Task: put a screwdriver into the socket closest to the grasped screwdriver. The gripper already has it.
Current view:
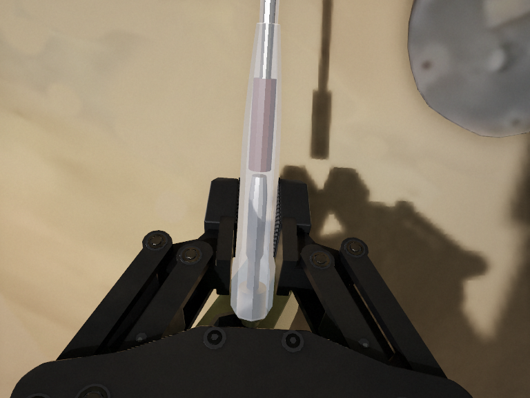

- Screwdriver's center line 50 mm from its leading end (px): (258, 182)
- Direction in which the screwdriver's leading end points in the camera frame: [-0.06, 0.94, 0.32]
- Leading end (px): (250, 323)
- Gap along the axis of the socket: 6 mm

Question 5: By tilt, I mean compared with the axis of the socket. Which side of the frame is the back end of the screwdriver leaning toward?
Left

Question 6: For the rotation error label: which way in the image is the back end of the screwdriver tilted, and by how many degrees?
Left, 3.5°
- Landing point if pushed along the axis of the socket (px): (248, 335)
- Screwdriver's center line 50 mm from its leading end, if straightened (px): (268, 191)

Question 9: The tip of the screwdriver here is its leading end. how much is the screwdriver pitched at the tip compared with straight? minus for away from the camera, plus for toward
+7.8°

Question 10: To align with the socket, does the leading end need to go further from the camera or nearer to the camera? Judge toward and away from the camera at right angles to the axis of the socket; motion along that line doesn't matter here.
Further
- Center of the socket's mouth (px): (233, 328)
